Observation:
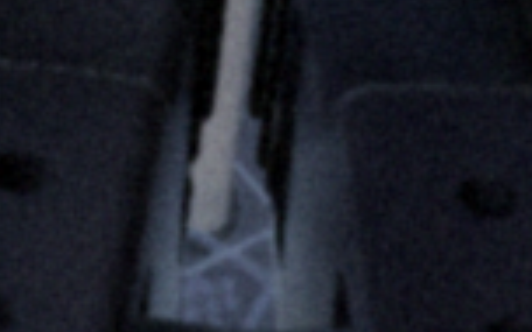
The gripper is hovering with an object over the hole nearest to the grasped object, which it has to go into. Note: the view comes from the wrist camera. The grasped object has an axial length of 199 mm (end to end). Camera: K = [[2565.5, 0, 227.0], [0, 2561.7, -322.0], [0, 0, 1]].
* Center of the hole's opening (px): [204, 199]
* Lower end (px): [205, 207]
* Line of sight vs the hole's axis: 4 degrees
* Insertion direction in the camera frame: [-0.04, 0.25, 0.97]
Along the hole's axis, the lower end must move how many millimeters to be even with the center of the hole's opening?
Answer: Can't tell exactly from nearly end-on: about 0 to 18 mm. A look from the side would help.
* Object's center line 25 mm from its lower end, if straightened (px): [212, 195]
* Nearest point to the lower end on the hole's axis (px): [204, 198]
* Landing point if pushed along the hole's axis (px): [204, 208]
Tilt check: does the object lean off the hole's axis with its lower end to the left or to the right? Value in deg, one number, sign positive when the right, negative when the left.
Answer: 0
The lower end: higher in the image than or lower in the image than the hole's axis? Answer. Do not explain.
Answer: Lower
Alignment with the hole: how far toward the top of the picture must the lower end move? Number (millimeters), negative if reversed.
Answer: 1
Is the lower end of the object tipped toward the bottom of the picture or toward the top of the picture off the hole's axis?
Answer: Down
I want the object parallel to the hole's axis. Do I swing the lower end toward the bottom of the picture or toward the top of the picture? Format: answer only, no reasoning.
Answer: Up
